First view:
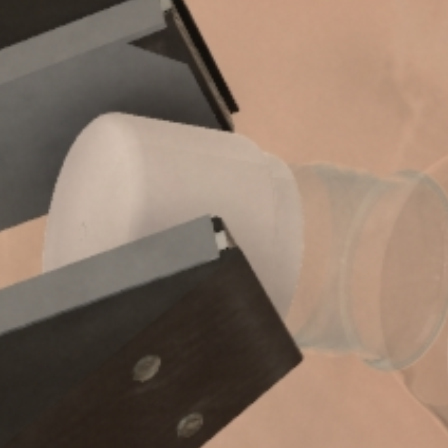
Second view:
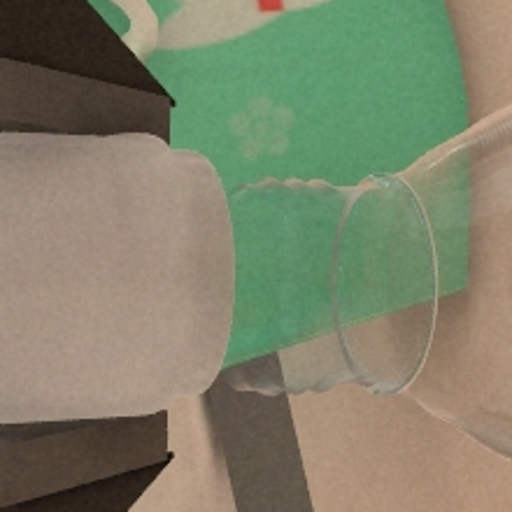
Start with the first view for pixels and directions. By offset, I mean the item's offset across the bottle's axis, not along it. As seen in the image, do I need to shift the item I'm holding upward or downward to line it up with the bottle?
upward
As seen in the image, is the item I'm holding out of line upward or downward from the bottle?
downward
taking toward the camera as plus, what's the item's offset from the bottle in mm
+1.0 mm
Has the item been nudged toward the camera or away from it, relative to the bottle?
Toward it
